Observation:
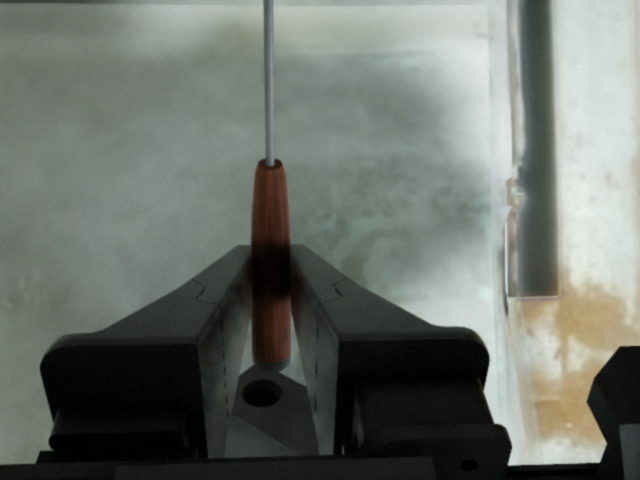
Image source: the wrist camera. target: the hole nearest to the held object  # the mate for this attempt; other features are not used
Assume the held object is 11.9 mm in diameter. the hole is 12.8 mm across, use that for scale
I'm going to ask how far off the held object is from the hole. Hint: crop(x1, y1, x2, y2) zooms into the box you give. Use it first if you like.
crop(130, 220, 390, 480)
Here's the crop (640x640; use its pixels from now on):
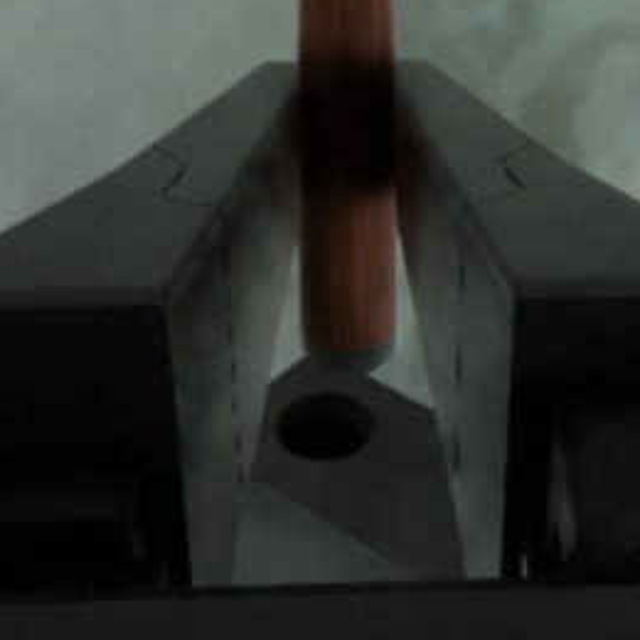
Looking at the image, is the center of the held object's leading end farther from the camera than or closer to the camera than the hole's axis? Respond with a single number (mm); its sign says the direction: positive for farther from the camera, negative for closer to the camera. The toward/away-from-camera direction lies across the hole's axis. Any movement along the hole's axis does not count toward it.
0.0
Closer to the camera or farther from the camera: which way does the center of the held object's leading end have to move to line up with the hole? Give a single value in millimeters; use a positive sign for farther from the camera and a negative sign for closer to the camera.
0.0
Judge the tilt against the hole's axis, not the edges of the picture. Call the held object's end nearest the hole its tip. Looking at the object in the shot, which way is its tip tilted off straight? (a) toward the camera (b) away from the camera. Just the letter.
b
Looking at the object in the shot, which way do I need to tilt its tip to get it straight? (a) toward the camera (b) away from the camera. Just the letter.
a
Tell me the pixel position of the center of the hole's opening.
x=324, y=425
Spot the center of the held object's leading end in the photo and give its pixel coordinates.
x=349, y=349
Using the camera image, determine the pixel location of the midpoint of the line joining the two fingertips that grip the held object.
x=357, y=86
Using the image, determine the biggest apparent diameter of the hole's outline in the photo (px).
100
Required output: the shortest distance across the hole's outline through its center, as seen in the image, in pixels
68
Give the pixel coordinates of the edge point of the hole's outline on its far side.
x=324, y=392
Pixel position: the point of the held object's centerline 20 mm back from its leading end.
x=348, y=229
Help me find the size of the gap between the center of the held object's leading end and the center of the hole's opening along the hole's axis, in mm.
12.4
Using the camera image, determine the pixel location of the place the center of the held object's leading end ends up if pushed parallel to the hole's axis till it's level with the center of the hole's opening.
x=350, y=424
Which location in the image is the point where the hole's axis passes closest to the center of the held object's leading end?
x=323, y=350
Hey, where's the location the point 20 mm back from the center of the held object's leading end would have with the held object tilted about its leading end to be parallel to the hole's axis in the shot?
x=347, y=217
